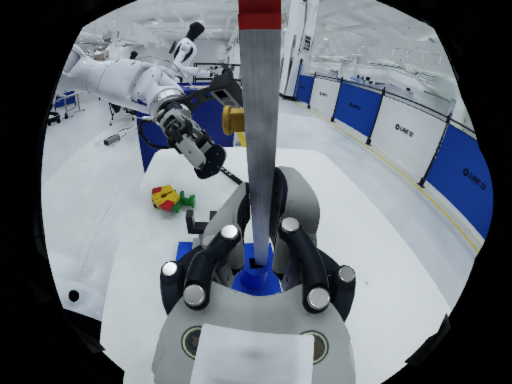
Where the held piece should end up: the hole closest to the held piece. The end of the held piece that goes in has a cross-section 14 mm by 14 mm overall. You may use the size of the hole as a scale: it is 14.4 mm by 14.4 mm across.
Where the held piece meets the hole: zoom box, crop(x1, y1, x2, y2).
crop(210, 200, 310, 300)
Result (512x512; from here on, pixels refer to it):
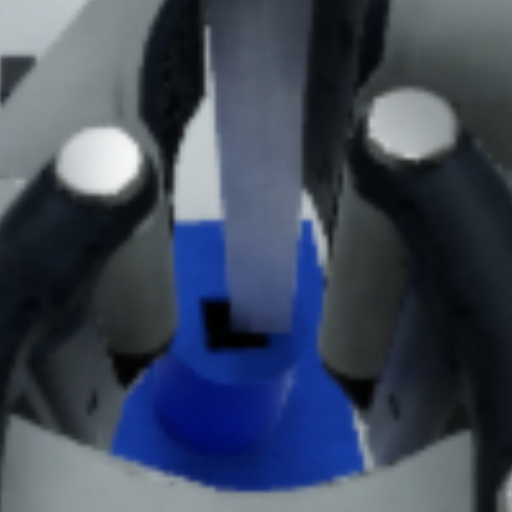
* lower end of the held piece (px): (261, 306)
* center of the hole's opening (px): (234, 322)
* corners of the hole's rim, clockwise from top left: (201, 298), (261, 296), (269, 347), (207, 349)
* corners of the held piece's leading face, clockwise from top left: (234, 278), (291, 280), (290, 333), (231, 332)
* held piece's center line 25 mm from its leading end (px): (262, 270)
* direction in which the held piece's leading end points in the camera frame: [0.02, 0.62, 0.78]
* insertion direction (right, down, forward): [-0.13, 0.80, 0.58]
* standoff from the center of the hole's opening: 4.4 mm
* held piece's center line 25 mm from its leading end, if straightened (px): (278, 244)
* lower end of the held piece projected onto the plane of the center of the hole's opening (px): (259, 315)
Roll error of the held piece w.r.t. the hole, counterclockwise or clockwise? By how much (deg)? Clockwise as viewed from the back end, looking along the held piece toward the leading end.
8° clockwise
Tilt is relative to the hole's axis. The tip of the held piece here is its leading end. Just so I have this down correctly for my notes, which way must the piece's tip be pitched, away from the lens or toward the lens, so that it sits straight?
Toward
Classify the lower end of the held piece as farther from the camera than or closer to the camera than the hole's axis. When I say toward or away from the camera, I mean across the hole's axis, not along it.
farther
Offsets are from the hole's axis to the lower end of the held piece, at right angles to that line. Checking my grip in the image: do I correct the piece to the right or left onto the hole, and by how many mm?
Left, 5.4 mm
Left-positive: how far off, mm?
-5.4 mm
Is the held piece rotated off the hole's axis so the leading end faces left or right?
right
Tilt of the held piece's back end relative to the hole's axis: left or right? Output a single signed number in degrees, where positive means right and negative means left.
-5
